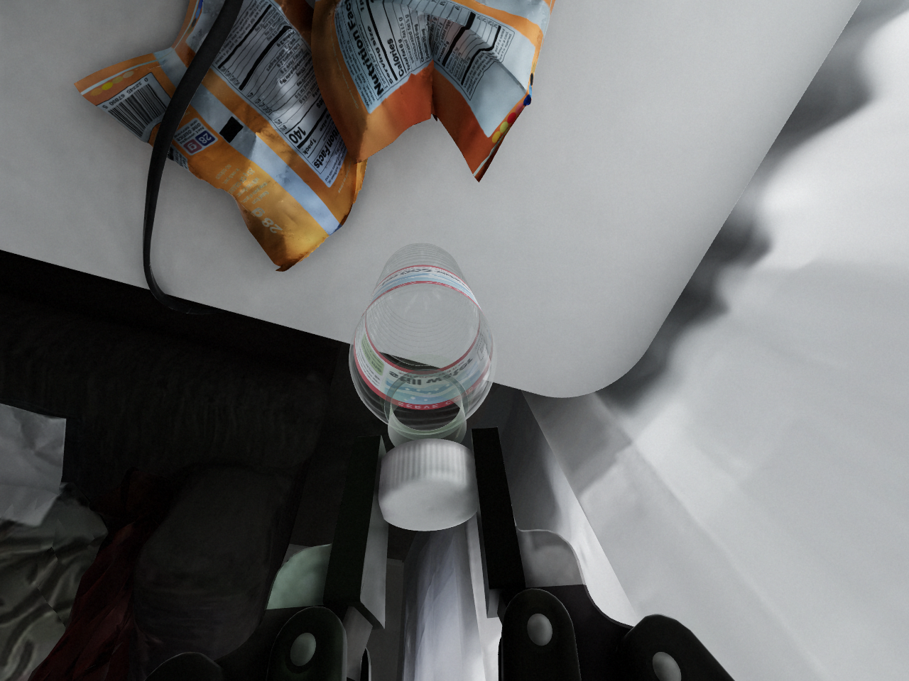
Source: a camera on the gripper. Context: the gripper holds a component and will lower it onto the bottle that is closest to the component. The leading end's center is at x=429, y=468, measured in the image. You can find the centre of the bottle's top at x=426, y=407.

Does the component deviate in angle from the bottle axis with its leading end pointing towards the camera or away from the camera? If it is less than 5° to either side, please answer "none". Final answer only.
Towards
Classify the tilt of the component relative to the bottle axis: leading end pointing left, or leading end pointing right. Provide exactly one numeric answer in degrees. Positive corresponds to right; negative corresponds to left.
2
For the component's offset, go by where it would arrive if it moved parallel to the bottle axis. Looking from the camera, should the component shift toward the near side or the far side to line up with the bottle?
Near side
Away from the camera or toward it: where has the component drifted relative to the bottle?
Away from it
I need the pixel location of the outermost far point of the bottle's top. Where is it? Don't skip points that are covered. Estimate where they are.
x=428, y=441
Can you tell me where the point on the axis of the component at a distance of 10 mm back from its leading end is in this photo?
x=429, y=504
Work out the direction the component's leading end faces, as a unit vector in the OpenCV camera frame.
[-0.07, -0.62, 0.78]
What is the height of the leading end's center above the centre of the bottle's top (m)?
0.0232 m
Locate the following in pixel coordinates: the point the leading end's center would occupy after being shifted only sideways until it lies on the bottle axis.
x=429, y=456
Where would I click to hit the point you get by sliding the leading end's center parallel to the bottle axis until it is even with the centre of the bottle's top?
x=426, y=418
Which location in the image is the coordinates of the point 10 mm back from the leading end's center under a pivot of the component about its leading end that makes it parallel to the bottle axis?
x=430, y=497
